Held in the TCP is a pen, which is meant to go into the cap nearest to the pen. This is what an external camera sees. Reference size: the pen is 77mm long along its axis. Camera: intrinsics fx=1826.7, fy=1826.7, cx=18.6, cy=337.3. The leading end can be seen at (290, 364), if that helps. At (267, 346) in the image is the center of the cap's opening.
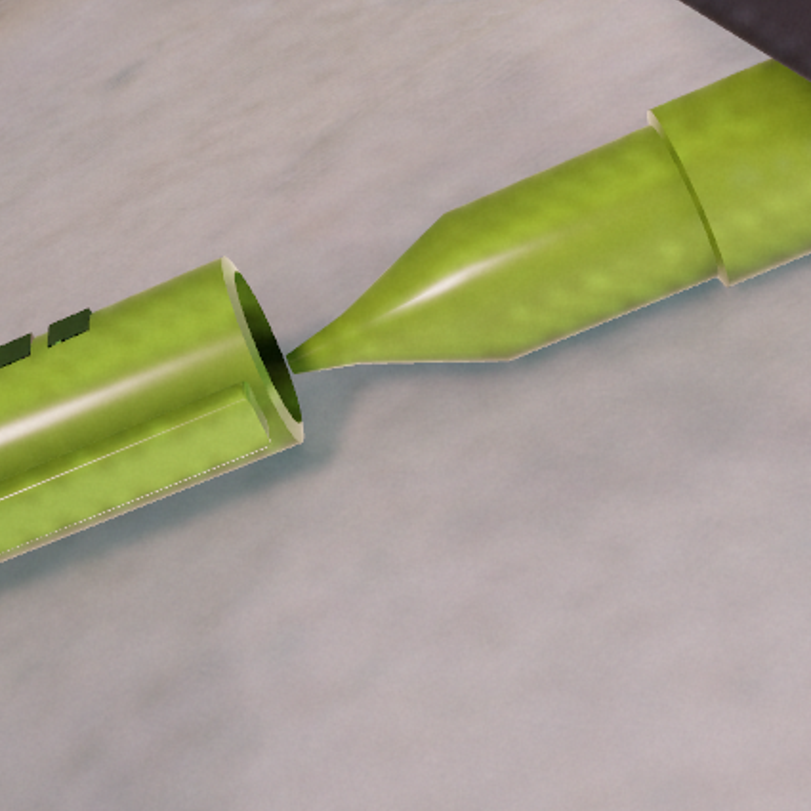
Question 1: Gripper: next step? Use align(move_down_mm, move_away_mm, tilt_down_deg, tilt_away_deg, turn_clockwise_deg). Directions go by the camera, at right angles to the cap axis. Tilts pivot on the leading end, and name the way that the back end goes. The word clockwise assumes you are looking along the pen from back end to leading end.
align(-1.9, -0.9, 0, 0, 0)
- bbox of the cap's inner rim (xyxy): [233, 271, 301, 423]
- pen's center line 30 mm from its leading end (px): (673, 204)
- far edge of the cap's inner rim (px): (277, 343)
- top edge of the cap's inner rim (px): (235, 270)
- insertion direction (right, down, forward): [-0.89, 0.38, 0.25]
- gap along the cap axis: 0.0009 m
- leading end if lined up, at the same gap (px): (279, 342)
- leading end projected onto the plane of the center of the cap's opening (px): (278, 369)
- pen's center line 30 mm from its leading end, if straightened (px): (674, 207)
